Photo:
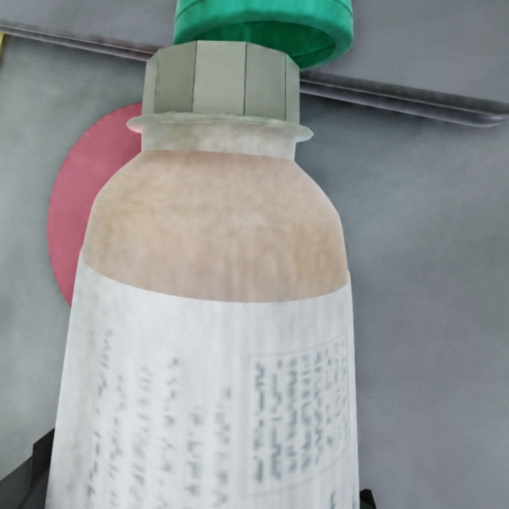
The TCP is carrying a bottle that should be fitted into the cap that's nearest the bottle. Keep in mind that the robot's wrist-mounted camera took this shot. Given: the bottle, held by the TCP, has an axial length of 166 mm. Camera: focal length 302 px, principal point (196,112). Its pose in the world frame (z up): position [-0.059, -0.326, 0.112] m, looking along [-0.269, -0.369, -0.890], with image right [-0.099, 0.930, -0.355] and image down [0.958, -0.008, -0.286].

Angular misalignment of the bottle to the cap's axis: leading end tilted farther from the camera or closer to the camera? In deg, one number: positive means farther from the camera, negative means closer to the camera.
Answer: 3
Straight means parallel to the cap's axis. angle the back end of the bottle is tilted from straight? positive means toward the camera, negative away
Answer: +3°
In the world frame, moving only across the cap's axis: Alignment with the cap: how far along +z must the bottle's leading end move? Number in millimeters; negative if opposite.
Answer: -2.8
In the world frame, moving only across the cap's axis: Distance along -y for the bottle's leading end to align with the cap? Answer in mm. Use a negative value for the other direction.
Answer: -8.1
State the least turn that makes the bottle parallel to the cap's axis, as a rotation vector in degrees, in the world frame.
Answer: [0, 3, 0]
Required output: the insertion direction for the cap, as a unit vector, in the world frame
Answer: [-0.99, 0.00, 0.13]
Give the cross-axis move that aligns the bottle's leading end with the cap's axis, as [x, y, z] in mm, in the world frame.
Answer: [-0.4, 8.1, -2.8]
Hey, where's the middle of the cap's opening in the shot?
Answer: (257,52)
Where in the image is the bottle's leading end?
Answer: (221,71)
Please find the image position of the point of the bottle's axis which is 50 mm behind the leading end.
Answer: (209,303)
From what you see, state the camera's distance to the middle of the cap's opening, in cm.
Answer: 7.5 cm
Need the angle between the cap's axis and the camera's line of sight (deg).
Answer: 70°
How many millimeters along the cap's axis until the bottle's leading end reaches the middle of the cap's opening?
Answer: 5.0 mm
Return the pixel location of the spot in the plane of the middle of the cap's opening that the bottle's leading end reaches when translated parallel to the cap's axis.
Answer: (222,51)
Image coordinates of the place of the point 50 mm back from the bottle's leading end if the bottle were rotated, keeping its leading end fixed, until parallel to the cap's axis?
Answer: (212,298)
